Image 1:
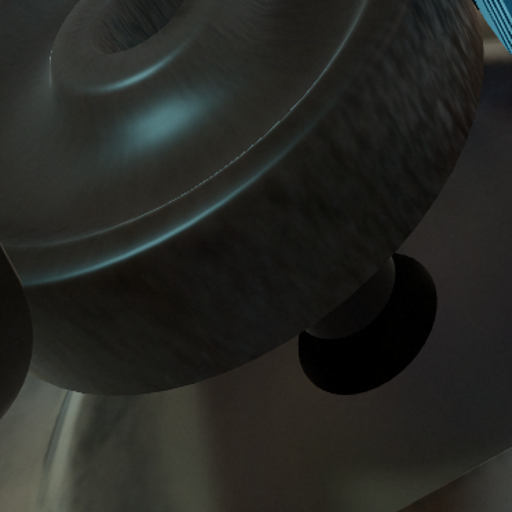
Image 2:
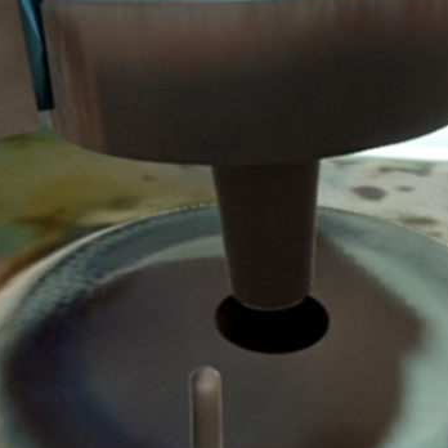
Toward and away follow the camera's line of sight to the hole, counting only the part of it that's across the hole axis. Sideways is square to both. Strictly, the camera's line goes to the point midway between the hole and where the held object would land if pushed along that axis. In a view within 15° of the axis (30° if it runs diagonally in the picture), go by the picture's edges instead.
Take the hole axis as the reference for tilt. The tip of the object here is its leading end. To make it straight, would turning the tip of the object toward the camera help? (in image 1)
Yes
